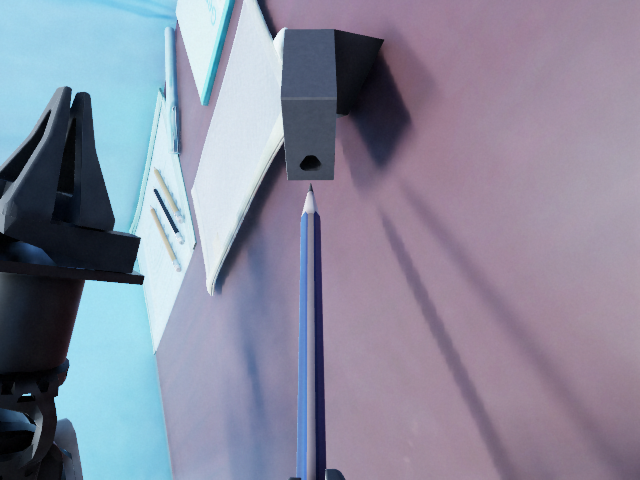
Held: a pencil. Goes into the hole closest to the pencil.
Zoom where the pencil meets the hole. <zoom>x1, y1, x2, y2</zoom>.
<zoom>250, 140, 370, 260</zoom>
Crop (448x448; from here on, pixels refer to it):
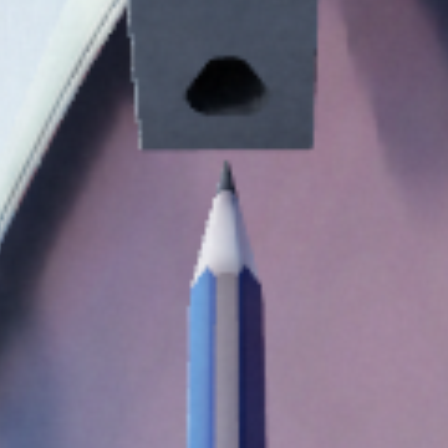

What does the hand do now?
Tilt the pencil's back end 8° away from the viewer, pivoting on its leading end. Shift the pencil 4.7 mm toward the viewer. Then slide it straight in.

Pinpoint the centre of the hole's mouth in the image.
(227, 89)

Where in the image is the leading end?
(226, 162)

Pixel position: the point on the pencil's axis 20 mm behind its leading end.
(226, 295)

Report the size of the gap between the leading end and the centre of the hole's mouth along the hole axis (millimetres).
6.1 mm

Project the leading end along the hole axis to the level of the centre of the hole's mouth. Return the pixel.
(226, 120)

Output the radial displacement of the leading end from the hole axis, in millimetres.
4.7 mm
